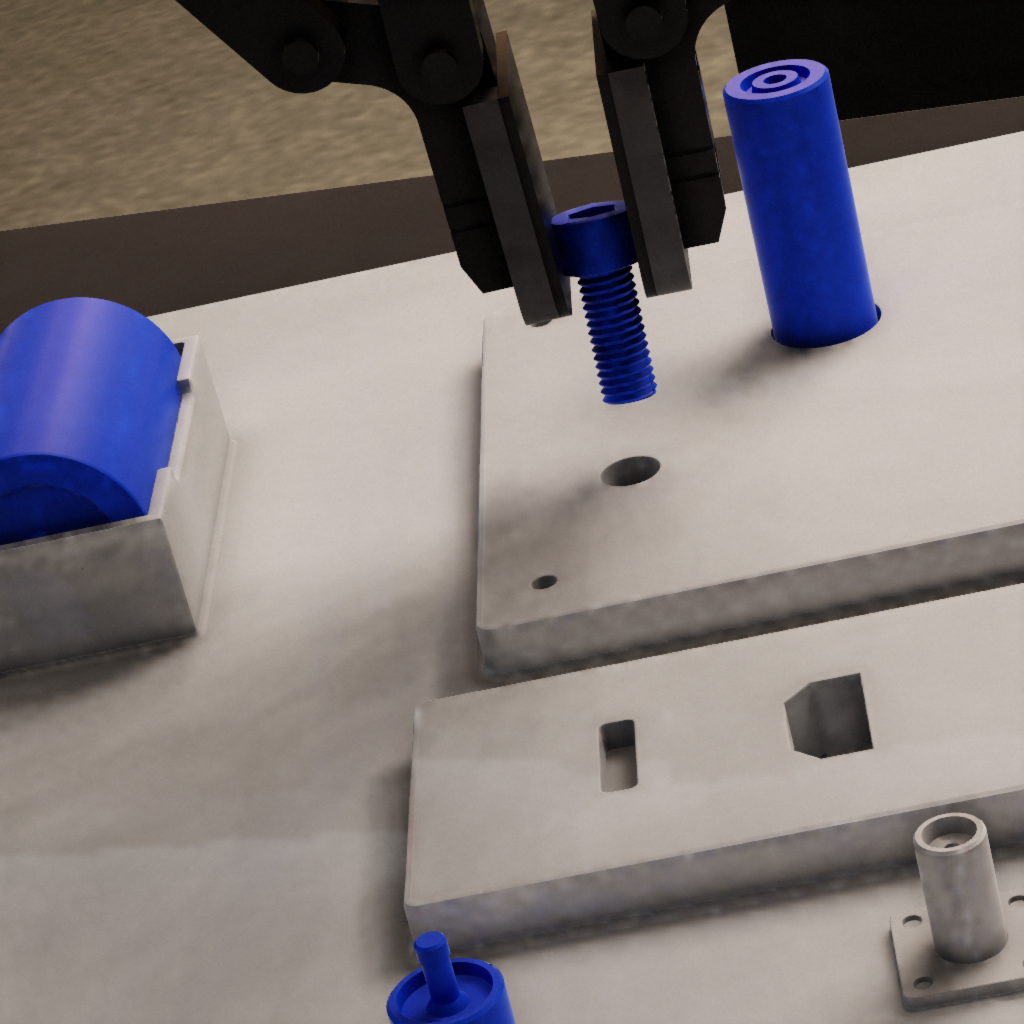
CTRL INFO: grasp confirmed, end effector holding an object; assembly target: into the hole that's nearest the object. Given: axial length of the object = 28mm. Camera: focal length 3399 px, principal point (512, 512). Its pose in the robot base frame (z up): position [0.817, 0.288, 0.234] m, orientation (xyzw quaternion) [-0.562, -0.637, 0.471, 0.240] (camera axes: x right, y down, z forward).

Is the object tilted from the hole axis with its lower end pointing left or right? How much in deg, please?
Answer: left, 1°
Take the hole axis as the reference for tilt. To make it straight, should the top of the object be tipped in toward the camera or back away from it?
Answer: It should be tipped 11 degrees in toward the camera.
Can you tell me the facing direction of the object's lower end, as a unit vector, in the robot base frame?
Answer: [0.18, 0.04, -0.98]
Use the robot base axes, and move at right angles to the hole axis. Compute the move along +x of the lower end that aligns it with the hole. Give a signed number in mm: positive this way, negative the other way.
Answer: 3
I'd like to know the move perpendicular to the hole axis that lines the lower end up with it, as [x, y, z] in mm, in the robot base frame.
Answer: [3.2, -1.6, 0.0]
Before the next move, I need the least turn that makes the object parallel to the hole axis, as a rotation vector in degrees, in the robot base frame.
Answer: [-2, 11, 0]
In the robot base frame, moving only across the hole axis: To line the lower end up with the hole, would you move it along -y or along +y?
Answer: -y
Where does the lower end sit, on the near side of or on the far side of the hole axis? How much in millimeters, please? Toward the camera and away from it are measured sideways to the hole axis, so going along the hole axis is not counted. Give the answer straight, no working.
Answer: far side, 2 mm
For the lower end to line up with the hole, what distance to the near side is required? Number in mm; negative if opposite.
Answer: 2
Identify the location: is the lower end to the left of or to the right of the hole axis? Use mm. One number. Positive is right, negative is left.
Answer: 3
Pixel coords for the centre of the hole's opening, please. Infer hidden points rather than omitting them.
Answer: (629, 470)
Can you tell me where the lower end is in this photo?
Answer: (630, 396)
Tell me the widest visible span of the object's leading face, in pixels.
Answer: 57 px
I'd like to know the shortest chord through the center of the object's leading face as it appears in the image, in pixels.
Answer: 14 px
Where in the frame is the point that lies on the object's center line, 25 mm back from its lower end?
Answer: (595, 232)
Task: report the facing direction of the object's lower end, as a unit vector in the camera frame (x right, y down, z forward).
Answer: [0.21, 0.94, 0.27]
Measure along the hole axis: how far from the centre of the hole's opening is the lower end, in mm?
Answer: 10 mm
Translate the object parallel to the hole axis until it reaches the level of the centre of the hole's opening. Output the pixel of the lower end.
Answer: (645, 459)
